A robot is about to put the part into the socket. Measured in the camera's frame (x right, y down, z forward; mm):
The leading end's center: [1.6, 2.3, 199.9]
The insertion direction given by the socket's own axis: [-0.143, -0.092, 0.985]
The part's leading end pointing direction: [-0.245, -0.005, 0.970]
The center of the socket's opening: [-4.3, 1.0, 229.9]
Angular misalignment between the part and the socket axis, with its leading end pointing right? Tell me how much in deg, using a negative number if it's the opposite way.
-6.0

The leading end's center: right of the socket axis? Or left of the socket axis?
right

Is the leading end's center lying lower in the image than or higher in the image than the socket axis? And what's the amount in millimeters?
higher, 1 mm

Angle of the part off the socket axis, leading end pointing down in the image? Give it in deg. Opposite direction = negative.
4.9
